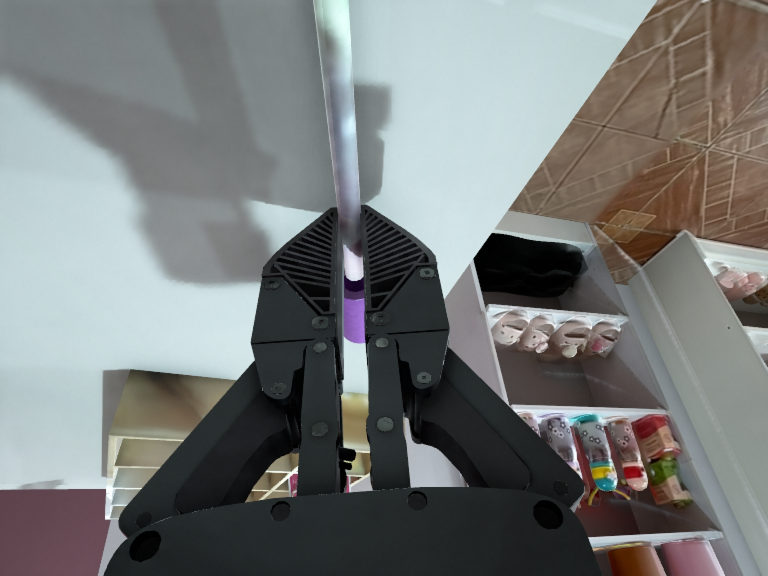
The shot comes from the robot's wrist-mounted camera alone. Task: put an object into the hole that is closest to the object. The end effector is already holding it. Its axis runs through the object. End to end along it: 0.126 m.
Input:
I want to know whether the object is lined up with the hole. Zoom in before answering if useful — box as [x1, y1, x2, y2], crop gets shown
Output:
[300, 220, 400, 320]
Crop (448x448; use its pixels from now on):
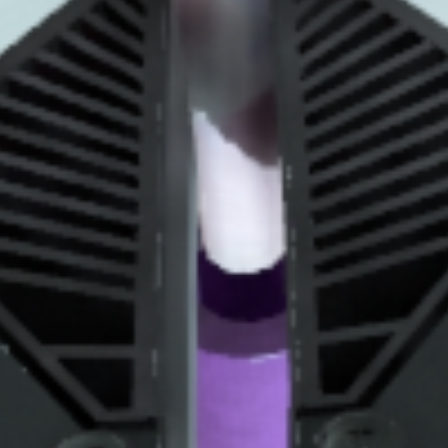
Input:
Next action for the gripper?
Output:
Move the object 3 mm towards the camera. Then slide it straight in.
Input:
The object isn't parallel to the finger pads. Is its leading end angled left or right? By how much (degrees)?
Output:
0°
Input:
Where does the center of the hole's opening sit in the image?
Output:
[248, 274]
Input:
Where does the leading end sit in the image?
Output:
[246, 249]
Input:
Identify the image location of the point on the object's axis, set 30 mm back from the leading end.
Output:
[230, 59]
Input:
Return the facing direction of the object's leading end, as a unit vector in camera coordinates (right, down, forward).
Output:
[0.00, 0.57, 0.82]
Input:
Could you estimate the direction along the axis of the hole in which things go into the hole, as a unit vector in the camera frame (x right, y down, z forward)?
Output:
[0.01, 0.57, 0.82]
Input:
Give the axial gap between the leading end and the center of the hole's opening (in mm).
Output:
1 mm
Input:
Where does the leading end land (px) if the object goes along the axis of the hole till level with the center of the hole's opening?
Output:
[247, 254]
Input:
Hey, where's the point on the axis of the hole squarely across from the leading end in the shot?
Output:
[248, 269]
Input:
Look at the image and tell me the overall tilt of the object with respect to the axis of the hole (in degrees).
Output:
1°
